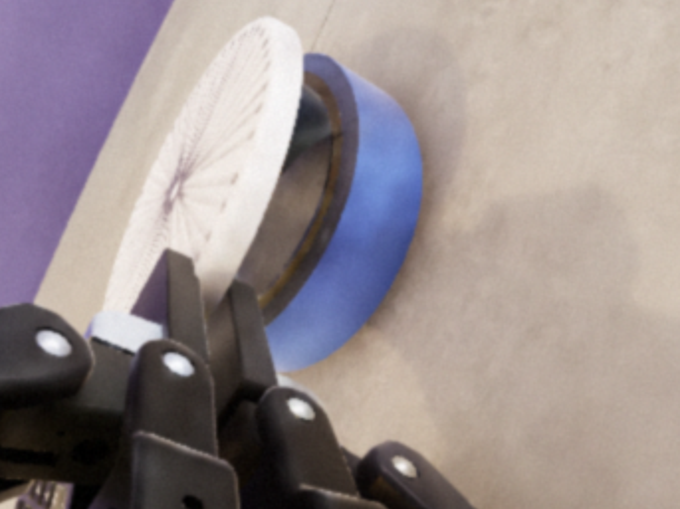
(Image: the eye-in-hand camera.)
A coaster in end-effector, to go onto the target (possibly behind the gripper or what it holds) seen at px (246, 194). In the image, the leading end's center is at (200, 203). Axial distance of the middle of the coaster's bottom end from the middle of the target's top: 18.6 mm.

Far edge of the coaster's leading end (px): (168, 183)
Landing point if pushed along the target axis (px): (255, 228)
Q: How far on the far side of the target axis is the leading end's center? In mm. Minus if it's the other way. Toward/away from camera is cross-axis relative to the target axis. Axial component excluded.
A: -14
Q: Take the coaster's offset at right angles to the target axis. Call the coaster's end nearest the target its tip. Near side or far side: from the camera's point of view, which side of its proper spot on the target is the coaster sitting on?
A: Near side
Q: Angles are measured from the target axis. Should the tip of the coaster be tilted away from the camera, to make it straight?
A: Yes
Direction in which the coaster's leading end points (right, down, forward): [0.88, 0.40, 0.28]
